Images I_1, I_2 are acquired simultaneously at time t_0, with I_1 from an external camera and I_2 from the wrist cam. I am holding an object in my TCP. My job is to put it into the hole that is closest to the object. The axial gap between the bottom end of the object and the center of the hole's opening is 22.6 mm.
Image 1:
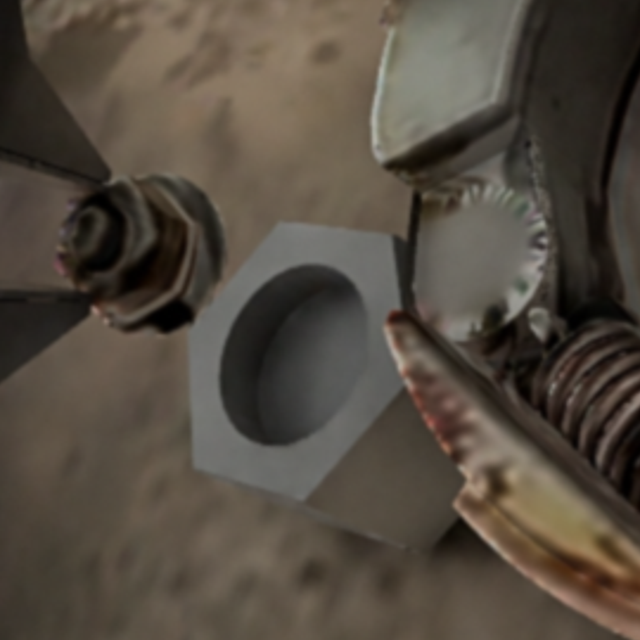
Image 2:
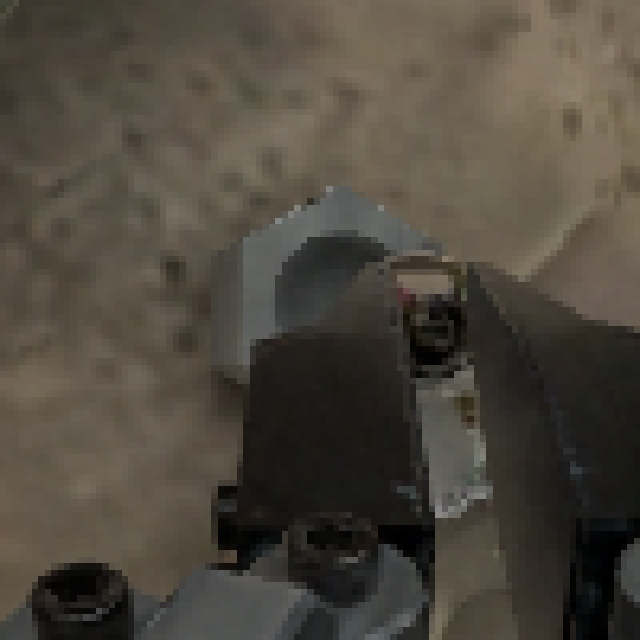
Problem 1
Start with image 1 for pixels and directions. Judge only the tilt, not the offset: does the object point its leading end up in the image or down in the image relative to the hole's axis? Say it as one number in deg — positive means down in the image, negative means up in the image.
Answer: -5
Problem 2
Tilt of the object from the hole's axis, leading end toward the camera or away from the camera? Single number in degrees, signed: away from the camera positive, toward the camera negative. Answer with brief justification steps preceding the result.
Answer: If it were straight, the object would be seen about 51° from end-on
It's seen about 30° from end-on
Its tail end leans 51 - 30 = 21° toward the camera, so its leading end points away from the camera
Answer: 21
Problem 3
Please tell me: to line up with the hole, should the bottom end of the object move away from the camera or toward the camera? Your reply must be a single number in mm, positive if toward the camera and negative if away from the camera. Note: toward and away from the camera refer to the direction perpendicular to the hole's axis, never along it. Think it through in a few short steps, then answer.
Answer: Image 1: leading end at (154, 255), hole at (291, 353)
Image 2: leading end at (416, 313), hole at (344, 304)
Let g be the gap along the axis, d the offset away from image 1's camera, and s the offset downward in image 1
s ≈ -2.1 mm
In image 1 it looks 14.6 mm out along the axis: 0.7 g + 0.71 d + 0.01 s = 14.6
In image 2 it looks 2.4 mm across the axis (down is positive): -0.92 d - 0.38 s = 2.4
Solving: g = 22.7 mm, d = -1.7 mm
Answer: -1.7
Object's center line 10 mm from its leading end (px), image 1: (97, 237)
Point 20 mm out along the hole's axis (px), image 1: (152, 281)
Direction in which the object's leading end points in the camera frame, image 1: [0.42, 0.22, 0.88]
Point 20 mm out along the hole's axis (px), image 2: (393, 295)
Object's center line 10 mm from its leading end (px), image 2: (431, 341)
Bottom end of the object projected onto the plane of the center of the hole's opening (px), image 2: (357, 321)
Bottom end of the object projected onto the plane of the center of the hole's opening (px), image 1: (311, 339)
